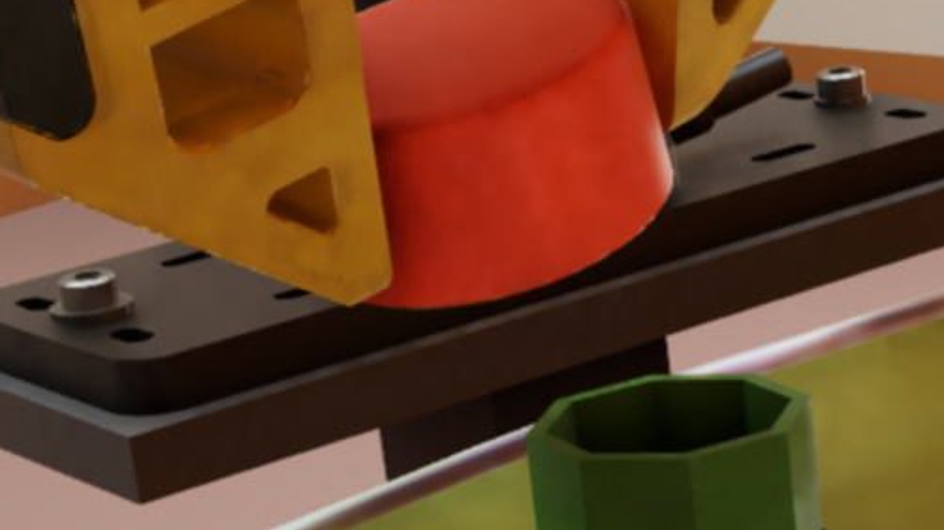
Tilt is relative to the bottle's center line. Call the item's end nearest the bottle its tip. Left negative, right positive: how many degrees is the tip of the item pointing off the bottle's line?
8°

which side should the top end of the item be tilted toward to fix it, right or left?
right

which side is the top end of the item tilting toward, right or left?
left

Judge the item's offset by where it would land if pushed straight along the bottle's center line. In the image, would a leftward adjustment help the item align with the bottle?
No

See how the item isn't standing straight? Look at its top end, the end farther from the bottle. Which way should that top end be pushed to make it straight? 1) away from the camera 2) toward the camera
1

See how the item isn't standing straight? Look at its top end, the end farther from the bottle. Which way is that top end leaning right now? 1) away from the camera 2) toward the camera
2

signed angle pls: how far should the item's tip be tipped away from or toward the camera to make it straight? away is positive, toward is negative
-11°
